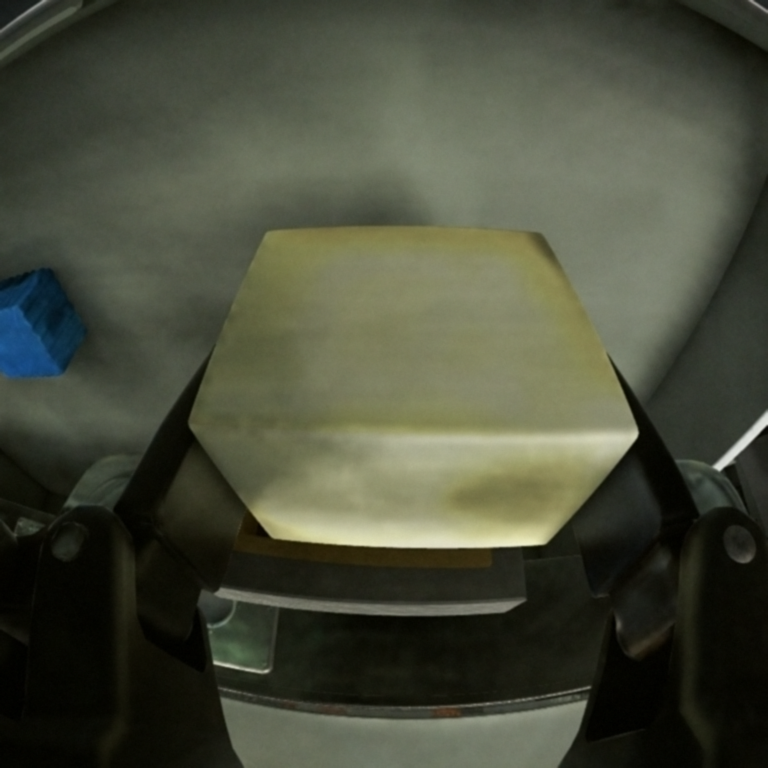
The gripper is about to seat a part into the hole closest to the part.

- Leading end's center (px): [407, 446]
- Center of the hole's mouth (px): [357, 460]
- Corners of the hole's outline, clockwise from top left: [273, 388], [456, 392], [468, 548], [238, 537]
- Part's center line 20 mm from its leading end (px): [410, 386]
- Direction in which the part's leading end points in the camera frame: [0.02, 0.64, 0.77]
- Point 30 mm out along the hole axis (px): [347, 389]
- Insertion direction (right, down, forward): [0.01, 0.65, 0.76]
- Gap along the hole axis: 22 mm
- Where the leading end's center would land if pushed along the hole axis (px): [404, 489]
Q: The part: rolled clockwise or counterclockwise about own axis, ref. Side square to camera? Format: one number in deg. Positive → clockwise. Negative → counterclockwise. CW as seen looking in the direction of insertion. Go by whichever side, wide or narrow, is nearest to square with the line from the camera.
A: -2.9
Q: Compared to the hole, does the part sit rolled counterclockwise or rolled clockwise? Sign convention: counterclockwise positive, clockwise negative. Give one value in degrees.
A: 0.4
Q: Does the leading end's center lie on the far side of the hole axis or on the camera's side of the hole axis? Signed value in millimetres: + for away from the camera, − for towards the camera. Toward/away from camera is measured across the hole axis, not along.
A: -9
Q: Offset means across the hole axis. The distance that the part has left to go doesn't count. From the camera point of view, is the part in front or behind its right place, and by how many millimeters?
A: In front, 9 mm
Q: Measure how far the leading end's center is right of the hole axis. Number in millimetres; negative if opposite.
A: 12
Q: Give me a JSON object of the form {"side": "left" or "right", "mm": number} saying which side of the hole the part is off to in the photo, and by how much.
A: {"side": "right", "mm": 12}
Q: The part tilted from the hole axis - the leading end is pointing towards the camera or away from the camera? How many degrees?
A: 1.1 degrees away
